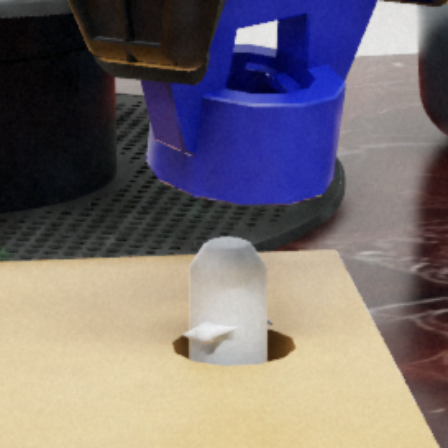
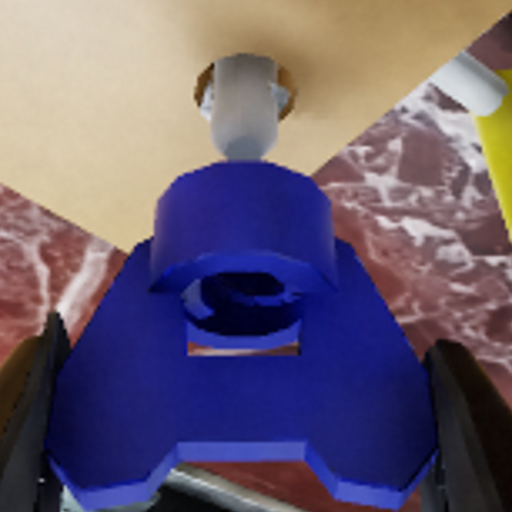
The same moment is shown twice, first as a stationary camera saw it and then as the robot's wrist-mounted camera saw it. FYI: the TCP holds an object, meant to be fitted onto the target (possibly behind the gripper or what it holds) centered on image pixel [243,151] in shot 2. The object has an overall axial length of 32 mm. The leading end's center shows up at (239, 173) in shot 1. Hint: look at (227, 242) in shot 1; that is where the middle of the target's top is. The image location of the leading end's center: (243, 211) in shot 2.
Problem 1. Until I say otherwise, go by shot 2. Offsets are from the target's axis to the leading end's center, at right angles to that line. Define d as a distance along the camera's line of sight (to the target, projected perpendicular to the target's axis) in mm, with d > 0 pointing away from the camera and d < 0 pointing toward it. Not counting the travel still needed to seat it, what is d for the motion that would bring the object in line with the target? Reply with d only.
-2

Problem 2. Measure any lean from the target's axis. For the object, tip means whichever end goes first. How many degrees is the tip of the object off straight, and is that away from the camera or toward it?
9°, toward the camera
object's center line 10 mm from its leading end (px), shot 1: (249, 91)
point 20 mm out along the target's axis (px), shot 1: (227, 74)
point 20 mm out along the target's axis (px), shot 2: (241, 278)
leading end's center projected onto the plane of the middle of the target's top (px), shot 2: (244, 161)
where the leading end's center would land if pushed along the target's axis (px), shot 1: (239, 245)

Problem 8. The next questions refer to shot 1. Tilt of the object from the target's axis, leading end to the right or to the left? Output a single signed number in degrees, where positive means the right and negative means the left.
-6

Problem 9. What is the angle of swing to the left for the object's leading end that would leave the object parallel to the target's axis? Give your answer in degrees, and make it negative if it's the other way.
-6
